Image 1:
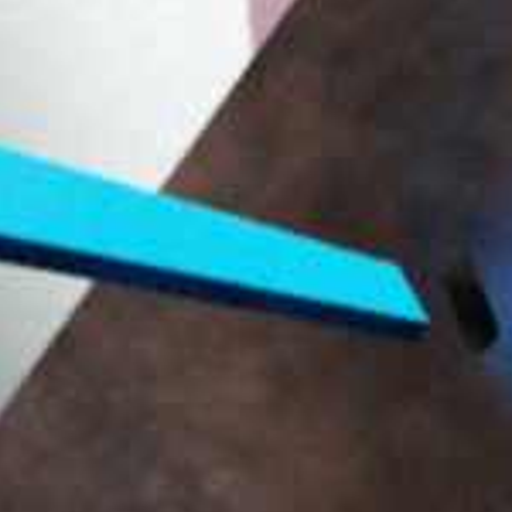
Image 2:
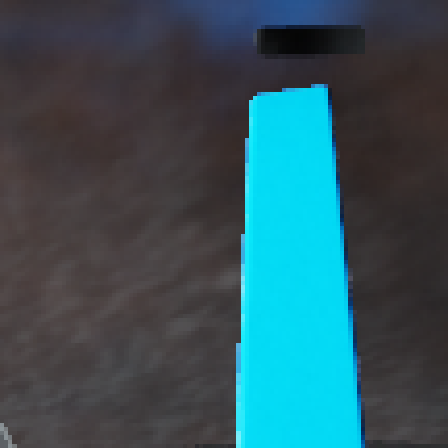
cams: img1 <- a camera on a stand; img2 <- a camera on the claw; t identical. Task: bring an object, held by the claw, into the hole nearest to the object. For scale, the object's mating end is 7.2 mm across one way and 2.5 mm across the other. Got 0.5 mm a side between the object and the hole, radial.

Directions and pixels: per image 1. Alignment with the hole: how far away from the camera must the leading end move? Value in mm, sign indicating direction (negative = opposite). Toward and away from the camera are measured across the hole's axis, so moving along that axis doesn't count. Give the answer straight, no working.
-3.1
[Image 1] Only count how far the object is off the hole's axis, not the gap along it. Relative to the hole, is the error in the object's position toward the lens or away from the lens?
Away from the lens
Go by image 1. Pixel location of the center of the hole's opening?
[470, 306]
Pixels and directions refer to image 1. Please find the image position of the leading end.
[411, 306]
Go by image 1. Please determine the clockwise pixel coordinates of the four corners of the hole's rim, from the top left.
[467, 249], [501, 334], [474, 362], [441, 278]
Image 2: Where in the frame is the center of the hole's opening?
[310, 41]
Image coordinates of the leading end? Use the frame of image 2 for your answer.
[291, 94]
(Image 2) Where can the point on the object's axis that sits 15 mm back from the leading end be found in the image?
[295, 239]
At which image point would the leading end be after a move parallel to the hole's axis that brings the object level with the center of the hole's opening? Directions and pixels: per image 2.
[290, 65]
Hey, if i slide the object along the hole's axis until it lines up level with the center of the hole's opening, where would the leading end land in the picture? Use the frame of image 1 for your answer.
[443, 313]
